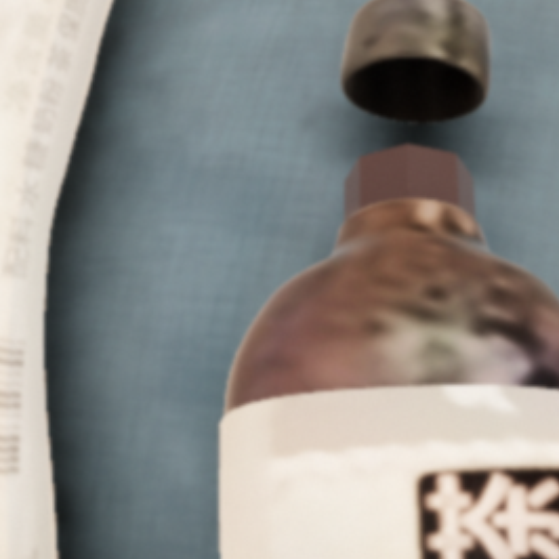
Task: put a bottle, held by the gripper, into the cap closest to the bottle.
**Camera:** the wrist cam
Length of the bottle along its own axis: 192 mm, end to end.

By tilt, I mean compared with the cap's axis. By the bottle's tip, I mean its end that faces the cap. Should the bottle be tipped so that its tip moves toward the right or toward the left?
Its tip should move toward the right.
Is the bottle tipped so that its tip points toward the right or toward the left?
Its tip points toward the left.
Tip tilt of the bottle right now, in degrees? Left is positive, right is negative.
+5.1°
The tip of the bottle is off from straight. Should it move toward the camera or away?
toward
